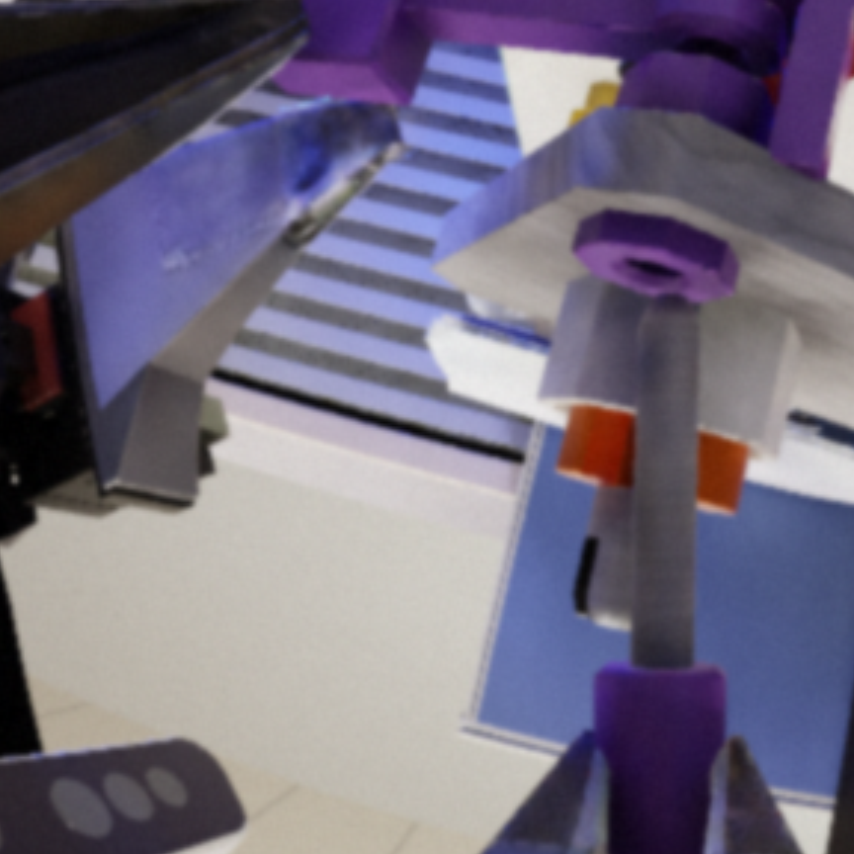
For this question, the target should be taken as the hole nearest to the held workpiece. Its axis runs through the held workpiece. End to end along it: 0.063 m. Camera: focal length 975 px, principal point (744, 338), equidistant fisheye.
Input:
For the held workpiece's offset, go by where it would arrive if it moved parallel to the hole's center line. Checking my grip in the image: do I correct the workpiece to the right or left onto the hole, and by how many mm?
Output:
Left, 2.7 mm
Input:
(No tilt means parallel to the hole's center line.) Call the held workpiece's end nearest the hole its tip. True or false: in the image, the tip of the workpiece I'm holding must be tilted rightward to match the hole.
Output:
True
